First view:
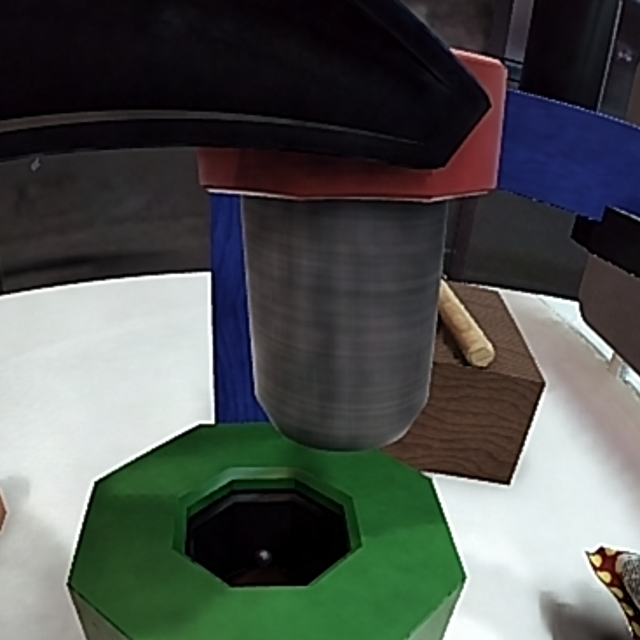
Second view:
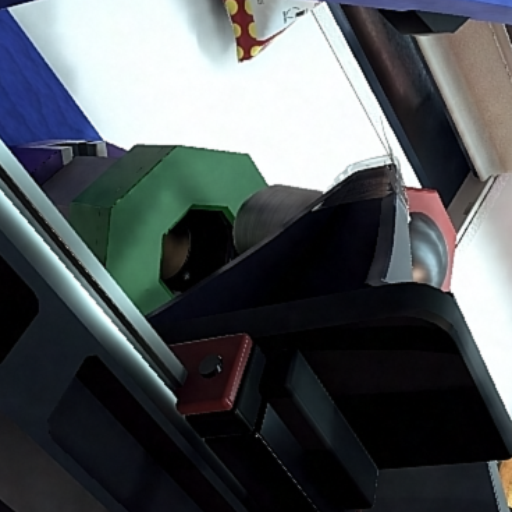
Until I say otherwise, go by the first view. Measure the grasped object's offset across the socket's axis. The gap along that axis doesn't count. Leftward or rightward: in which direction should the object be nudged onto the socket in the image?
Leftward
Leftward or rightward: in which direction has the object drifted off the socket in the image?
Rightward
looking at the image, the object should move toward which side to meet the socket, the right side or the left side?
the left side
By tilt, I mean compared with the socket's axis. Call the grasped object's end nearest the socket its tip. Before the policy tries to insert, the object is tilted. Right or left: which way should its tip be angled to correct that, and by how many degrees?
Left, 5 degrees
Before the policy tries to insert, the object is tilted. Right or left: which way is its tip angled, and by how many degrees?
Right, 5 degrees
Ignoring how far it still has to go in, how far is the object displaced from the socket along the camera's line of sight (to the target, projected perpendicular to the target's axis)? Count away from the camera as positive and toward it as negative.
+5 mm
